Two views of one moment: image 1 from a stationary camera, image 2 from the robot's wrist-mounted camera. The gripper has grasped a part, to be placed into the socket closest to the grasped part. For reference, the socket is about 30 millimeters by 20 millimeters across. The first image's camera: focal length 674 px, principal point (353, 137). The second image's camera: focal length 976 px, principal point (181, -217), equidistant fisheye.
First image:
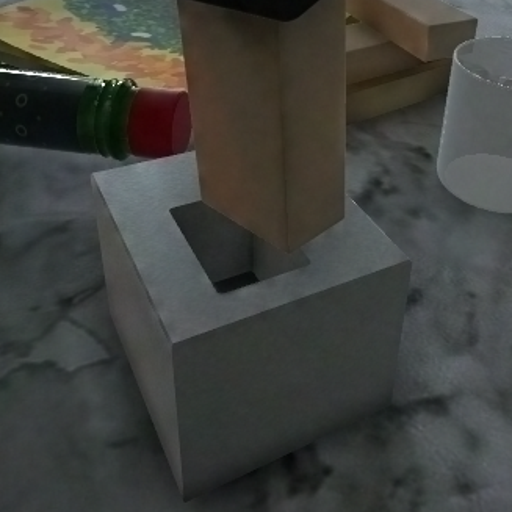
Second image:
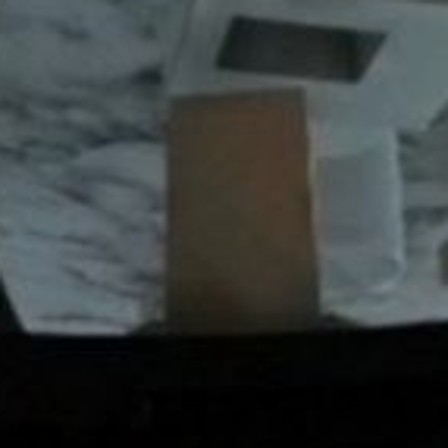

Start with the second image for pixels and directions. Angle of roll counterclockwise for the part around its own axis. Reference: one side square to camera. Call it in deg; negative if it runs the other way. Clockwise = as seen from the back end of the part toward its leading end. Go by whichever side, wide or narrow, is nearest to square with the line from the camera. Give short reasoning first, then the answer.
Across its leading end, its midline runs from (173, 114) to (307, 104)
Square to the camera, that would run from (173, 112) to (307, 107)
So it's rolled about 5° counterclockwise
Answer: 5
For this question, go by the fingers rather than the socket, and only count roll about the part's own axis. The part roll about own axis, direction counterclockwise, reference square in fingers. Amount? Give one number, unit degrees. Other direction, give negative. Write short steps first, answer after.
Across its leading end, its midline runs from (173, 114) to (307, 104)
Square in the fingers, that would run from (173, 111) to (307, 107)
So it's rolled about 6° counterclockwise
Answer: 6
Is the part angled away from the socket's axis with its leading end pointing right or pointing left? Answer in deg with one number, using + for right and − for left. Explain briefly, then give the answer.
Leading end at (240, 110)
30 mm back along its center line: (244, 258)
If it were straight, that would be at (235, 260)
The difference has a component of 9.6 px right
At about 5.9 px/mm, that's 9.6 / 5.9 = 1.6 mm
Its back end leans asin(1.6 / 30) = 3° that way, so its leading end points left
Answer: -3
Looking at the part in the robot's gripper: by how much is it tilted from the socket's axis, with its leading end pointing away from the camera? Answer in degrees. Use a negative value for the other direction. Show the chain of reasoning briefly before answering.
Leading end at (240, 110)
30 mm back along its center line: (244, 258)
If it were straight, that would be at (235, 260)
The difference has a component of 2.2 px closer to the camera
At about 1.85 px/mm, that's 2.2 / 1.85 = 1.2 mm
Its back end leans asin(1.2 / 30) = 2° that way, so its leading end points farther from the camera
Answer: 2
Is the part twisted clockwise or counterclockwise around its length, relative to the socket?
counterclockwise
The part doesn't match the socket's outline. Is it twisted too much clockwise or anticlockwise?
anticlockwise
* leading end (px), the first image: (272, 210)
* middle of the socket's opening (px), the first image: (237, 235)
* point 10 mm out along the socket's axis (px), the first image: (236, 196)
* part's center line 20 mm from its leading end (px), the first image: (266, 117)
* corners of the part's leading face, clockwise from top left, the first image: (199, 202), (257, 171), (347, 219), (289, 257)
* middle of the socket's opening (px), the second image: (299, 52)
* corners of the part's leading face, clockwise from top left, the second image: (167, 94), (305, 83), (309, 123), (179, 133)
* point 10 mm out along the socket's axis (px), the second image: (299, 97)
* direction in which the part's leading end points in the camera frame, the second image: [0.01, -0.65, 0.76]
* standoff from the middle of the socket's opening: 12.6 mm
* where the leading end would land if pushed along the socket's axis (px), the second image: (242, 52)
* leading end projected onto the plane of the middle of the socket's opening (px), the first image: (271, 261)
